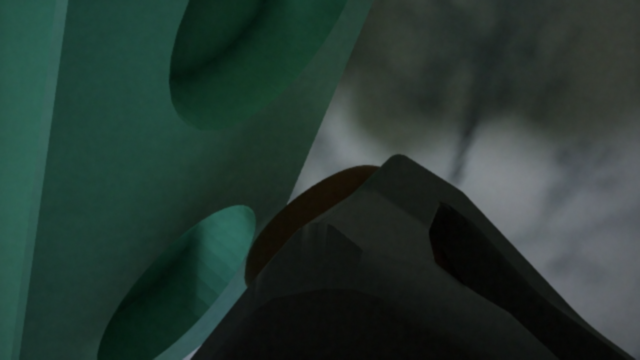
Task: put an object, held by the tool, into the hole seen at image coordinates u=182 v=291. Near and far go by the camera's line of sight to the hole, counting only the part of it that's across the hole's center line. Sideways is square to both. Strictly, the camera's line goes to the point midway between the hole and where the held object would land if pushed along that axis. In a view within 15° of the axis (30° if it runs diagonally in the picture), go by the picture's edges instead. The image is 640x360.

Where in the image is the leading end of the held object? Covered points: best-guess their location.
[316, 223]

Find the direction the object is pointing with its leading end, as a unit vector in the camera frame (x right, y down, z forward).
[-0.58, -0.71, 0.40]

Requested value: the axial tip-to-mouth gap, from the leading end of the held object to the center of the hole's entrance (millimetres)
6.5 mm

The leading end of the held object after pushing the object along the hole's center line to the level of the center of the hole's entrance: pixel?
[287, 200]

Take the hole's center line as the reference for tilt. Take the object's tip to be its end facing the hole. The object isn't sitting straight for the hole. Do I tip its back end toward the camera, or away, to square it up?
Away

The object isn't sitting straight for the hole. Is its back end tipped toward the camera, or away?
Toward

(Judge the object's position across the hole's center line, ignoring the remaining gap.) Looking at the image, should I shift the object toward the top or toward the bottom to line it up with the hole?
Shift it toward the bottom of the image.

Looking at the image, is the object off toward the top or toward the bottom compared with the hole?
It's off toward the top of the image.

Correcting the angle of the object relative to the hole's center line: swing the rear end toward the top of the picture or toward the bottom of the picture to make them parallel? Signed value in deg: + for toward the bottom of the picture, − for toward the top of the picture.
-13

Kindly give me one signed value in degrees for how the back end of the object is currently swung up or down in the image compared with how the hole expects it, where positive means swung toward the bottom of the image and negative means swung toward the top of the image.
+13°

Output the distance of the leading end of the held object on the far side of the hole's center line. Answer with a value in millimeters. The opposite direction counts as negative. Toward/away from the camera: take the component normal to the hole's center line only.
10.9

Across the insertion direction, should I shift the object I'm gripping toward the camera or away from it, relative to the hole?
I should shift it toward the camera.
